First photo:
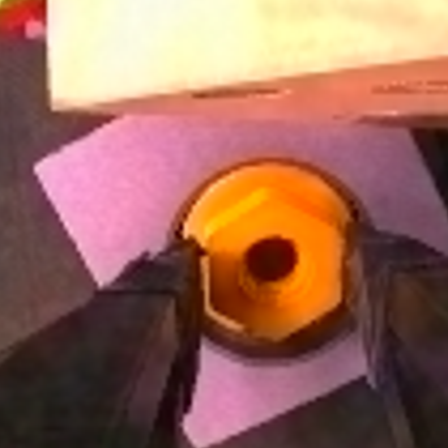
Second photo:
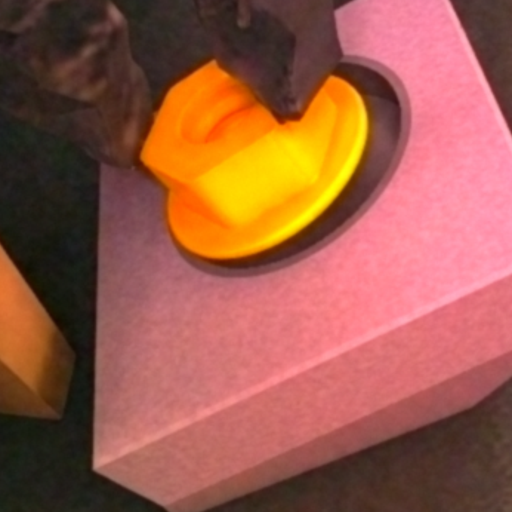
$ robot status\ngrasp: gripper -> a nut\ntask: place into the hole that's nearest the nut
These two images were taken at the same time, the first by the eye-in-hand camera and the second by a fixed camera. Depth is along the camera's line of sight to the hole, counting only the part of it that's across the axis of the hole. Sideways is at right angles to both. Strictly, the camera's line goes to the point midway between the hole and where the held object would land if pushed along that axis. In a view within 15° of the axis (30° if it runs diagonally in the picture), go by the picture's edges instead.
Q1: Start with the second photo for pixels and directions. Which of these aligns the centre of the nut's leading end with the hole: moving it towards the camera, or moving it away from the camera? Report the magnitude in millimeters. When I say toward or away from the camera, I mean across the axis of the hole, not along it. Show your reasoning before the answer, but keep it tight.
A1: The second photo: leading end at (268, 166), hole at (284, 159)
The first photo: leading end at (270, 250), hole at (272, 266)
Let g be the gap along the axis, d the offset away from the second photo's camera, and s the offset to the right in the second photo
s ≈ -2.6 mm
In the second photo it looks 0.6 mm out along the axis: 0.81 g + 0.59 d + 0.01 s = 0.6
In the first photo it looks 0.0 mm across the axis (right is positive): 0.6 d - 0.8 s = 0.0
Solving: g = 3.3 mm, d = -3.5 mm
Answer: Away, 3.5 mm

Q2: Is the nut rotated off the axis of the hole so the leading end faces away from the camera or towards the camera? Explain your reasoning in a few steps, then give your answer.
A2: Leading end at (268, 166)
10 mm back along its center line: (229, 120)
If it were straight, that would be at (230, 121)
The difference has a component of 1.1 px away from the camera
At about 3.96 px/mm, that's 1.1 / 3.96 = 0.3 mm
Its back end leans asin(0.3 / 10) = 2° that way, so its leading end points towards the camera
Answer: Towards

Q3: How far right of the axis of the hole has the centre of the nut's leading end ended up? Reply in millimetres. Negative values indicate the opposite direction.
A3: -2.6
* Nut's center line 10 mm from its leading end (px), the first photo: (273, 266)
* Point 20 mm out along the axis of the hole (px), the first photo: (277, 299)
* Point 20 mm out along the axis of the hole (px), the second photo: (207, 65)
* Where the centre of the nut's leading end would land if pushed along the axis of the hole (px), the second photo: (279, 179)
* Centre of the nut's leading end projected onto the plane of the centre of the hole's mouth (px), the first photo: (269, 246)
